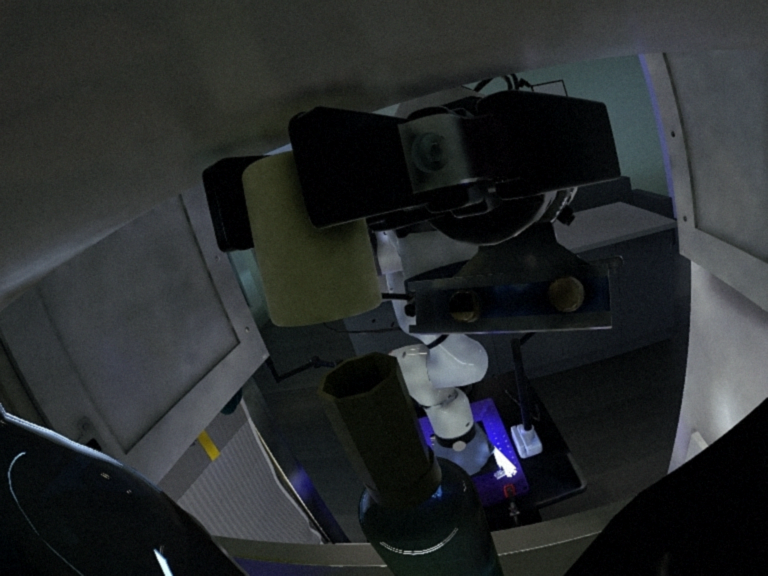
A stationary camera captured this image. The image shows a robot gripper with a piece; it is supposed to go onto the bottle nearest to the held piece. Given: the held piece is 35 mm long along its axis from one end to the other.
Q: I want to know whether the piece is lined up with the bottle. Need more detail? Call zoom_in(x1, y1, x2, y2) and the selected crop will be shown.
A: zoom_in(240, 220, 490, 470)
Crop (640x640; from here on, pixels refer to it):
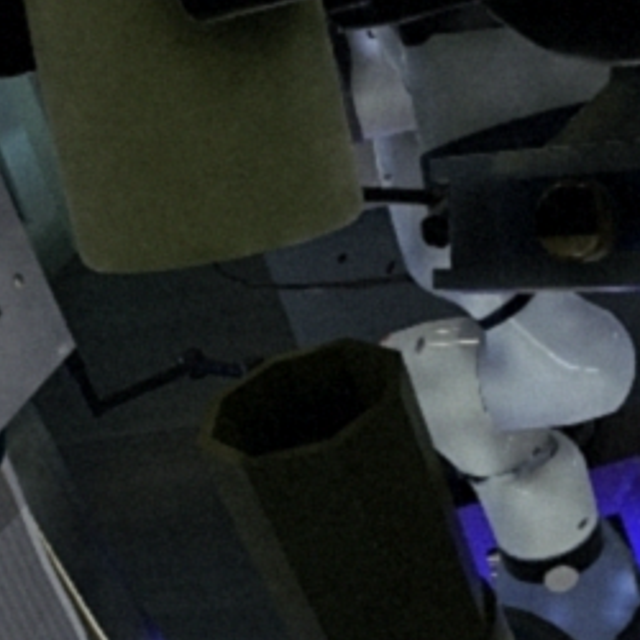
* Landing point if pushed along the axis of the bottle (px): x=285, y=393
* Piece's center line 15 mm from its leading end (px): x=192, y=72
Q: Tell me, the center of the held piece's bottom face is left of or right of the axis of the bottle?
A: Left
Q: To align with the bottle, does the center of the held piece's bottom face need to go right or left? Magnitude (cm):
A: 0.11 cm right
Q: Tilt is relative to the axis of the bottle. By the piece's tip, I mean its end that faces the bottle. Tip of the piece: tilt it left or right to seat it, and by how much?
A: Right by 10°
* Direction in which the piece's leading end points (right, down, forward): [0.17, 0.98, 0.10]
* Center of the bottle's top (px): x=300, y=396
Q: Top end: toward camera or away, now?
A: away
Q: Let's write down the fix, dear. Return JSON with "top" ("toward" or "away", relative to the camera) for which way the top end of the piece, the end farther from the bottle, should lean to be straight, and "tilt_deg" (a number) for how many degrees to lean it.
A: {"top": "toward", "tilt_deg": 10}
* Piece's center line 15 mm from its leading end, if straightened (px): x=164, y=81
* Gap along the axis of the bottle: 1.60 cm
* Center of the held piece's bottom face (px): x=224, y=241
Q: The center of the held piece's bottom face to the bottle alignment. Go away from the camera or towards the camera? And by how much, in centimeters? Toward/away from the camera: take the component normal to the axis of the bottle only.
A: 0.16 cm towards
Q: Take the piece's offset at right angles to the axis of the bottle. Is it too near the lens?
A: No
